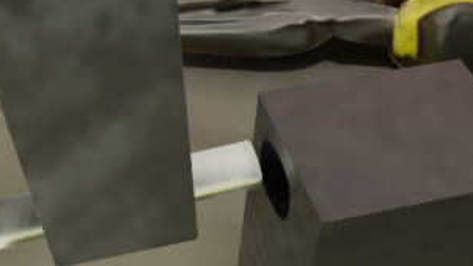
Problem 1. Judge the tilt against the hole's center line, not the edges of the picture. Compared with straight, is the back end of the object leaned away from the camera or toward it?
Away from the camera

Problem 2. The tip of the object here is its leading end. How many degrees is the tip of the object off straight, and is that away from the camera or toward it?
9°, toward the camera

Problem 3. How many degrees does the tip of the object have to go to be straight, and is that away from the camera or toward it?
9°, away from the camera

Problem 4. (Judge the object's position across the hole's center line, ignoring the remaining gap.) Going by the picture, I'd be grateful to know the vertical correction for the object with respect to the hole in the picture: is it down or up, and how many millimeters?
Down, 3.1 mm

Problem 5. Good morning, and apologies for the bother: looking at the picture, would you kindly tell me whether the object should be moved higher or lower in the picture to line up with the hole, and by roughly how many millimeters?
Lower, by 3.1 mm

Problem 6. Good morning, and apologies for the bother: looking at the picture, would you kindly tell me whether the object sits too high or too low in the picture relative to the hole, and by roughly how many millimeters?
Too high, by 3.1 mm

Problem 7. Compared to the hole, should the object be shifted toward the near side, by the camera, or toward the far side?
Toward the far side, 2.9 mm.

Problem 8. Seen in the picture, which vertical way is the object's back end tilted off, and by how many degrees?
Down, 3°

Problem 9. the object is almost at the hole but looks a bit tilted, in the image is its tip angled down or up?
its tip is angled up.
